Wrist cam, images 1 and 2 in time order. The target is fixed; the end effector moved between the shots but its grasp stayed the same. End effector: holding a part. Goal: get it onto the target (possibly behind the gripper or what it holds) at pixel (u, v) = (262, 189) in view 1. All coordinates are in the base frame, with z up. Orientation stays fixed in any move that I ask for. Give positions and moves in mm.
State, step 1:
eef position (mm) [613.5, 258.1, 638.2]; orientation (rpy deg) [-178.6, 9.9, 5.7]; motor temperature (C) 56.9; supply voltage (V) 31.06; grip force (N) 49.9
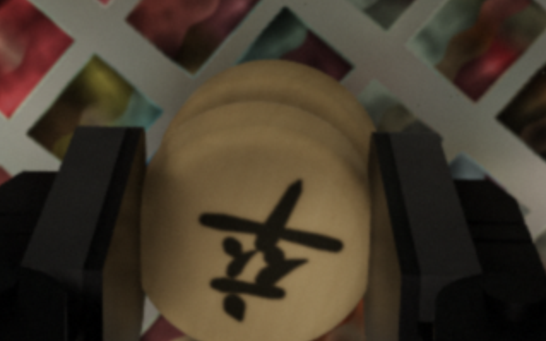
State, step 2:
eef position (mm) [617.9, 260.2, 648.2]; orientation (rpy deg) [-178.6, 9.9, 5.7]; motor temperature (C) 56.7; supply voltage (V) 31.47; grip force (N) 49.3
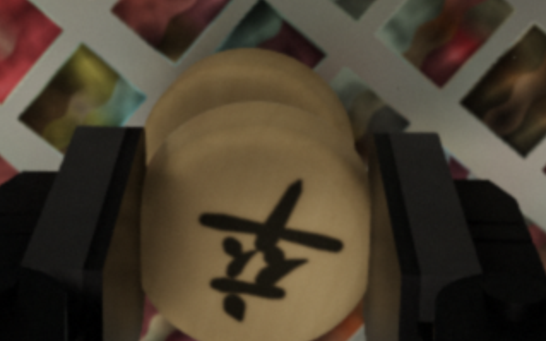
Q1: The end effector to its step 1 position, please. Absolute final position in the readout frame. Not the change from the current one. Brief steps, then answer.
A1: Now at [617.9, 260.2, 648.2]
Move by [-4.4, -2.1, -10.0]
x: 617.9 - 4.4 = 613.5
y: 260.2 - 2.1 = 258.1
z: 648.2 - 10.0 = 638.2
Answer: [613.5, 258.1, 638.2]
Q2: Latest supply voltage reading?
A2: 31.47 V
